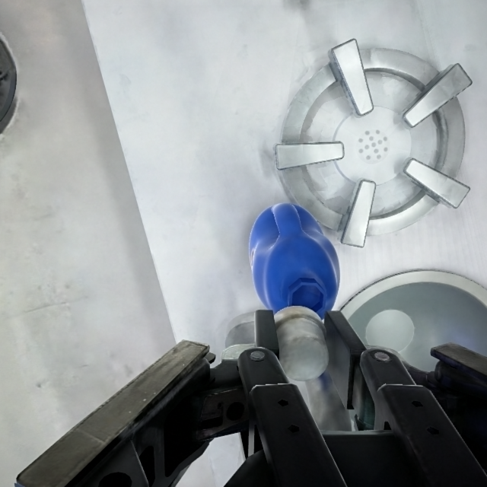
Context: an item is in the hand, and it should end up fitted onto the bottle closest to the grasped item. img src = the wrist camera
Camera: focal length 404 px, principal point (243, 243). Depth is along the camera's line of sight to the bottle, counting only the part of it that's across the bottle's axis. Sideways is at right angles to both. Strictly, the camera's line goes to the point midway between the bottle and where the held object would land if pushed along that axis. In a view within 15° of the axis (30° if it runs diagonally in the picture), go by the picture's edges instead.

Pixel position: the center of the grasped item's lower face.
(295, 332)
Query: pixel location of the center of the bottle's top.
(307, 300)
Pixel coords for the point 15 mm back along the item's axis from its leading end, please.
(300, 348)
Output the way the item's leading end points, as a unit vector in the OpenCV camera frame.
[-0.01, -0.22, 0.98]
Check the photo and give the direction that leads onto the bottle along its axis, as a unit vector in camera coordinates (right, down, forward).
[0.00, -0.22, 0.98]
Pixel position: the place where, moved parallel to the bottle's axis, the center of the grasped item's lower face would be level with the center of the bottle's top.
(287, 305)
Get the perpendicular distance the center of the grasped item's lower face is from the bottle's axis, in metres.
0.011 m
